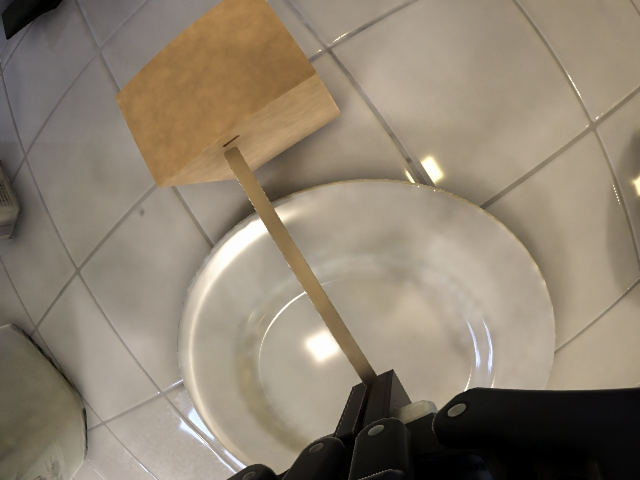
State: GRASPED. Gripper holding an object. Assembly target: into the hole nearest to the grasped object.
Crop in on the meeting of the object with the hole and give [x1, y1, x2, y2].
[180, 130, 300, 250]
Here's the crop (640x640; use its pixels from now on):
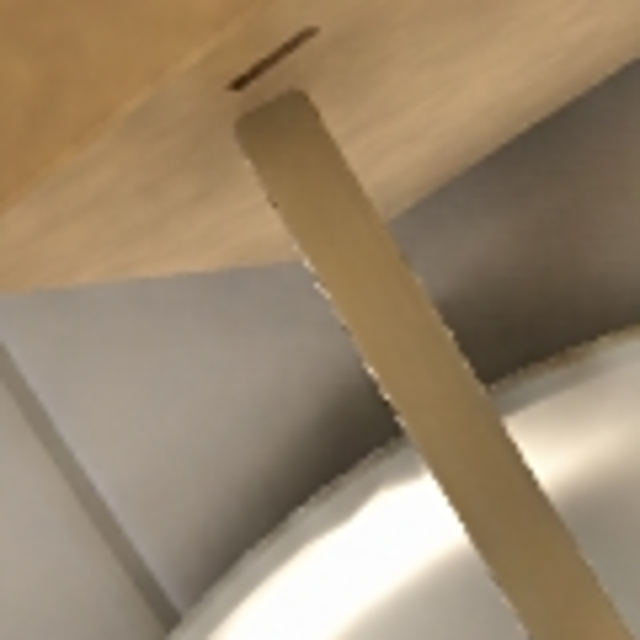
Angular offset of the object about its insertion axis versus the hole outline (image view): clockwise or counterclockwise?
clockwise
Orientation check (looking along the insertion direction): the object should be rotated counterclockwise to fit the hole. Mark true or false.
True
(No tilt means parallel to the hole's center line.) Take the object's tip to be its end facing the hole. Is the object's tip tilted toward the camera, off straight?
No.
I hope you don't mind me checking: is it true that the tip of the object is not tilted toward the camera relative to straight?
Yes
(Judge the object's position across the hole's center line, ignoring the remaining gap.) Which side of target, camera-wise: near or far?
Far.
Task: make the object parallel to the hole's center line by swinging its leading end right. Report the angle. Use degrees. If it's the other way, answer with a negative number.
0
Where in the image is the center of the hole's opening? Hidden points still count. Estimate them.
[272, 59]
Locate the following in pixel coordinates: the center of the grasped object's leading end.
[265, 107]
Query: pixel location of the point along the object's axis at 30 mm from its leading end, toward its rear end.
[504, 519]
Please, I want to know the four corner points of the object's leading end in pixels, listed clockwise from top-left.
[226, 124], [301, 83], [303, 90], [229, 131]
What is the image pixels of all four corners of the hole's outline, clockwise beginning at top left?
[223, 88], [308, 26], [322, 29], [239, 90]
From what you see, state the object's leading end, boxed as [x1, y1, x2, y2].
[226, 83, 303, 131]
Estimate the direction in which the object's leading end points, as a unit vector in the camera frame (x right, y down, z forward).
[-0.52, -0.86, 0.01]
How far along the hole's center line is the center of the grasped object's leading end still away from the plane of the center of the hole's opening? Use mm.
0.9 mm
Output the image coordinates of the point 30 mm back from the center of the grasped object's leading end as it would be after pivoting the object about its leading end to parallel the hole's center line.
[509, 520]
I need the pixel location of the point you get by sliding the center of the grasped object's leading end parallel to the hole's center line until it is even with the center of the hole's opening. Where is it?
[258, 95]
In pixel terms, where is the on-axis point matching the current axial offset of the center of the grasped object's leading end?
[280, 71]
